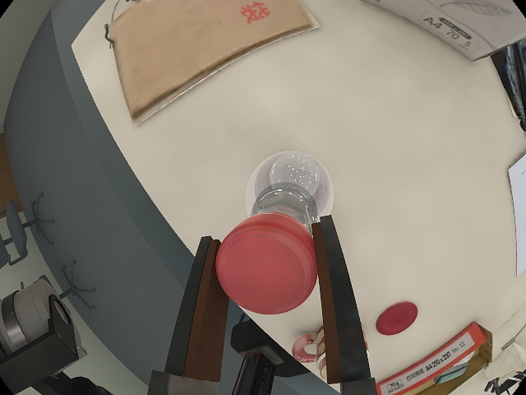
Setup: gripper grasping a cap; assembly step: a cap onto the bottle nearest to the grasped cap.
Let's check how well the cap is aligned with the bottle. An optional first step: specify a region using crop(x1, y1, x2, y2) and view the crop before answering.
crop(220, 180, 360, 320)
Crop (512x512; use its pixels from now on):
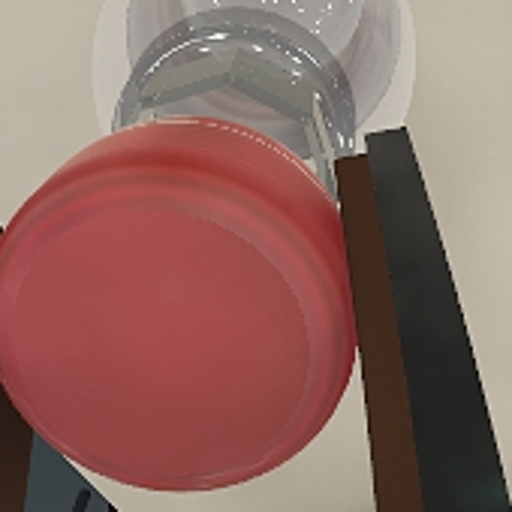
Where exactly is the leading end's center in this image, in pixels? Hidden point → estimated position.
(191, 270)
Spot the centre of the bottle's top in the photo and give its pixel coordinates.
(219, 190)
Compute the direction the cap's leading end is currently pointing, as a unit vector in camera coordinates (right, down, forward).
[0.19, -0.12, 0.97]
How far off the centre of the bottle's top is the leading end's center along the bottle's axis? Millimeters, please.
12 mm
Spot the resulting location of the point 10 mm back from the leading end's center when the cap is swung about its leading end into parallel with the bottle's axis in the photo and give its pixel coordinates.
(175, 320)
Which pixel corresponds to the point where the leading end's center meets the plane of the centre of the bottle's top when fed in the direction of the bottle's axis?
(206, 221)
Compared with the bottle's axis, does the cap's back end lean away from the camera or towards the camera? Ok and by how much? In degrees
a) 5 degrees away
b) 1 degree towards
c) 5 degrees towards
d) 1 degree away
c
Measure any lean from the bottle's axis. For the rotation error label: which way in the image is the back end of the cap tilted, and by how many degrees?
Left, 2°
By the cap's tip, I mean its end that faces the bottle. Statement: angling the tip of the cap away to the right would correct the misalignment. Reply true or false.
false
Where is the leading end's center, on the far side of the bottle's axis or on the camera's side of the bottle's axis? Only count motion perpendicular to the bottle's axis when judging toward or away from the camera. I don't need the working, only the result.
Far side
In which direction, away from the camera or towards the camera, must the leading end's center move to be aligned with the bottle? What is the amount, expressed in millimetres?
4 mm towards
